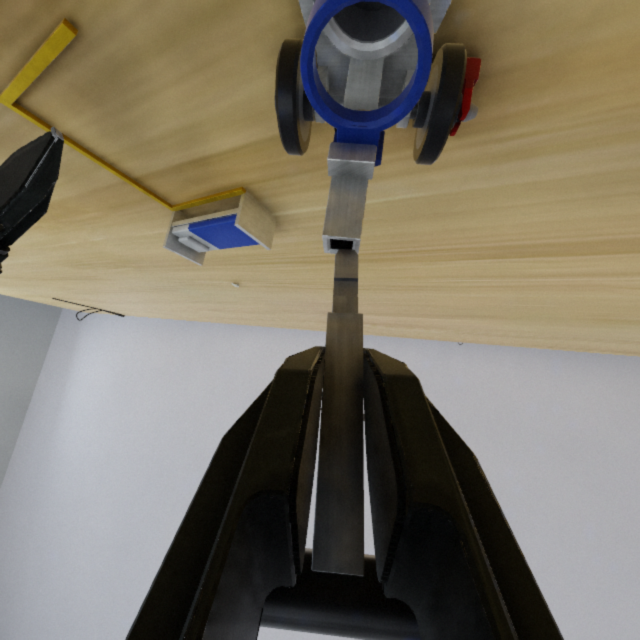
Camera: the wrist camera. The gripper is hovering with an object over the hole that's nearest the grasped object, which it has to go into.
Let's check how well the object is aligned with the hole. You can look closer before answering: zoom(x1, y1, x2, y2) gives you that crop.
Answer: zoom(310, 220, 410, 320)
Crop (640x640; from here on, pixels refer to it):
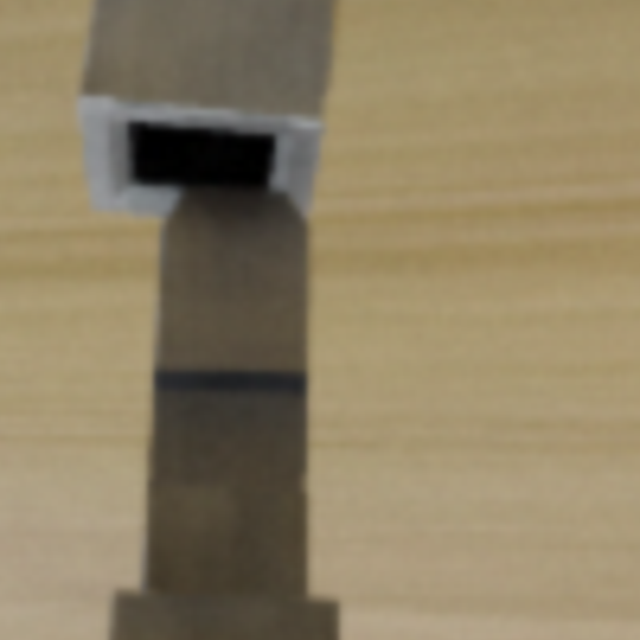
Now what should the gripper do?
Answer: Swing the object's back end 5° left and 15° to the far side, pivoting on its leading end. Move the object 3 mm left. Then guide it straight in.
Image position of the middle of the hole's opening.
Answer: (198, 171)
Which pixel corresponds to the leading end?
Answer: (233, 219)
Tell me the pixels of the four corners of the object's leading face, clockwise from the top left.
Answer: (177, 178), (295, 181), (286, 257), (176, 254)
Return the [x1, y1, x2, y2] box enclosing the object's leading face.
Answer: [176, 178, 295, 257]
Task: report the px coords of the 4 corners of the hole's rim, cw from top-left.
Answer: (116, 123), (282, 140), (273, 215), (122, 199)
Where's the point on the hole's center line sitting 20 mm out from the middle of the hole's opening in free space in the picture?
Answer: (155, 467)
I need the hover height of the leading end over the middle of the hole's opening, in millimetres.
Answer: 3
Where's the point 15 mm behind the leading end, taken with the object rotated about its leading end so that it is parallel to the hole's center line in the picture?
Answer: (202, 441)
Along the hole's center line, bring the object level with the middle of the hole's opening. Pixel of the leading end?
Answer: (239, 177)
